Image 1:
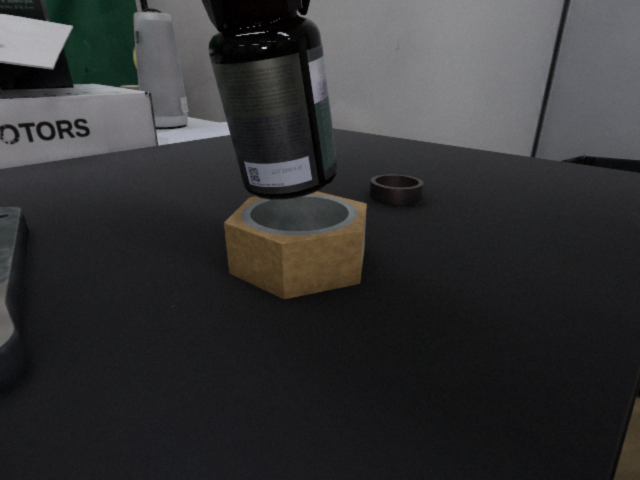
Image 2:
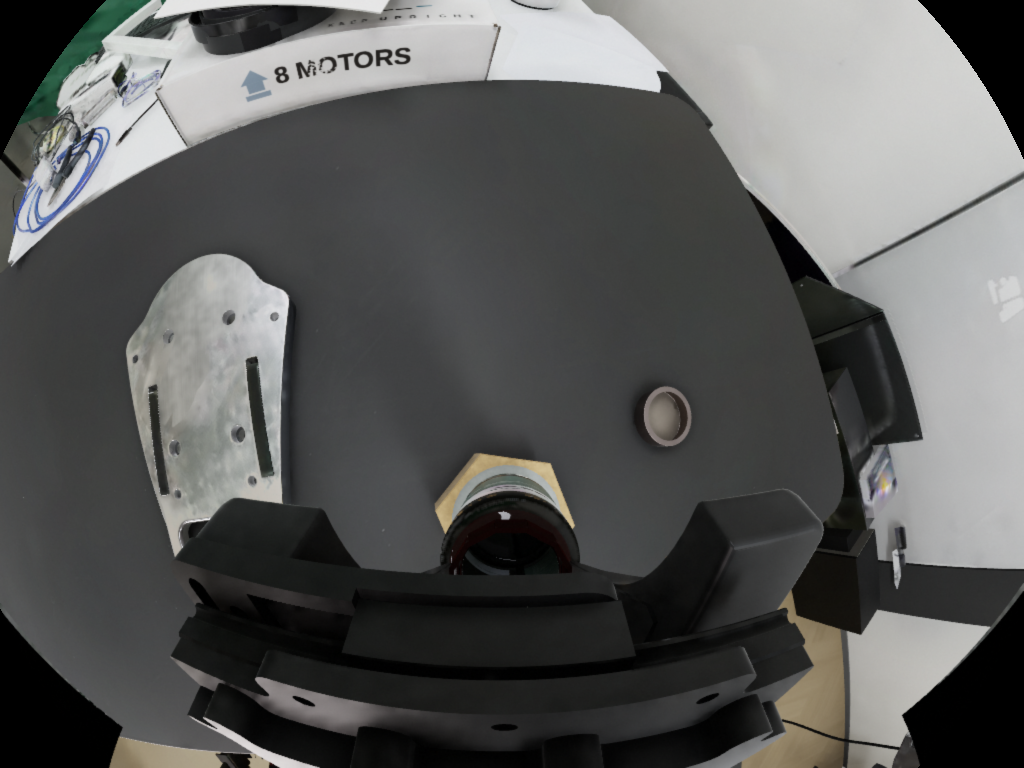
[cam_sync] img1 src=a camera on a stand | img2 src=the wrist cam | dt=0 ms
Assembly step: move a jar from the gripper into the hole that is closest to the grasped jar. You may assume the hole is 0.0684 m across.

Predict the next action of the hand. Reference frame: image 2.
Tilt the jar's rear end 11 degrees right and 4 degrees up in the image, pivoting on its leading end. Shift the jar 3.7 mm right and 3.6 mm down in the image. Then slide it straight in.
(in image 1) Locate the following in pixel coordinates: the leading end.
(291, 180)
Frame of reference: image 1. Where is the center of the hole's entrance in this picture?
(299, 211)
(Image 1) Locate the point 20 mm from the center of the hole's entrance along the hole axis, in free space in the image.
(299, 184)
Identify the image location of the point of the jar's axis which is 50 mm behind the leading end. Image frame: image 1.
(277, 105)
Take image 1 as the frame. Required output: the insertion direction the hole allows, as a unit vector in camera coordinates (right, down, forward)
[0.00, 0.91, 0.42]
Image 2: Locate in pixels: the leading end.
(508, 520)
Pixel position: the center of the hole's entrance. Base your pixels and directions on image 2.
(507, 519)
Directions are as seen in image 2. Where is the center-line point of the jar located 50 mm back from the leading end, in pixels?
(509, 541)
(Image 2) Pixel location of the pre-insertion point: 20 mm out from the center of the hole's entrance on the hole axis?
(513, 524)
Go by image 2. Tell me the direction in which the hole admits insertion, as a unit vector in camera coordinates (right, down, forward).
[-0.21, 0.18, 0.96]
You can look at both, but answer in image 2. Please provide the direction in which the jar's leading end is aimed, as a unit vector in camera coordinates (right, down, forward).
[-0.01, 0.12, 0.99]
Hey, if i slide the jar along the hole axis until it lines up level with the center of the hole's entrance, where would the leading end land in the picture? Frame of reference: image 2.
(502, 515)
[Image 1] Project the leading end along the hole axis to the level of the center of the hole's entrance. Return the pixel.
(292, 211)
